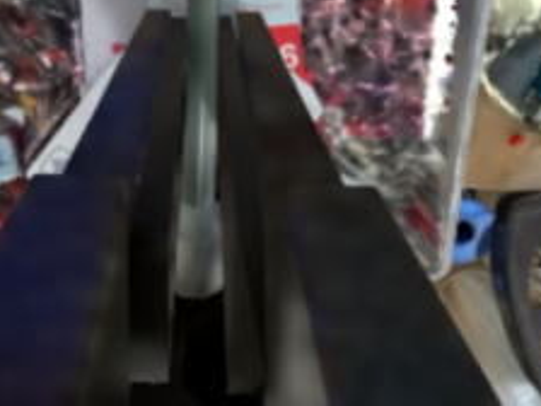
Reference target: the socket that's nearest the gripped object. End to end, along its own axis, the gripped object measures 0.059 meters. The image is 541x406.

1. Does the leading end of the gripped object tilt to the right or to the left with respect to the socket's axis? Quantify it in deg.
Right, 1°
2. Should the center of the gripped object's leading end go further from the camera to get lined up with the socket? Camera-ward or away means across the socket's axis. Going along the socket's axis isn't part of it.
No
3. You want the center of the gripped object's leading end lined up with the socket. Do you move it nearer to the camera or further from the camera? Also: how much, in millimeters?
Nearer, 4.3 mm
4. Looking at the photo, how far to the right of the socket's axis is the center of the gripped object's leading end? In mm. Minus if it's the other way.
-5.5
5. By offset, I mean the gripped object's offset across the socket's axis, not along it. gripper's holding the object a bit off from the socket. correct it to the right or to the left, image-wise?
to the right
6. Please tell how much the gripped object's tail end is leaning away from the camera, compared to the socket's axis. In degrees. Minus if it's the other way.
8
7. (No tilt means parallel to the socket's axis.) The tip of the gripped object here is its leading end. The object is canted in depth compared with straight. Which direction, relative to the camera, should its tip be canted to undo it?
Away from the camera
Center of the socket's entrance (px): x=224, y=359
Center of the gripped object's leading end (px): x=193, y=279
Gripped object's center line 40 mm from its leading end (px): x=206, y=26
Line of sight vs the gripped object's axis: 50°
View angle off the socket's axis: 36°
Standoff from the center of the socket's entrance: 8.8 mm
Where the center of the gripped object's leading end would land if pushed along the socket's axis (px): x=190, y=325
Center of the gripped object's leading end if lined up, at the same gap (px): x=227, y=311
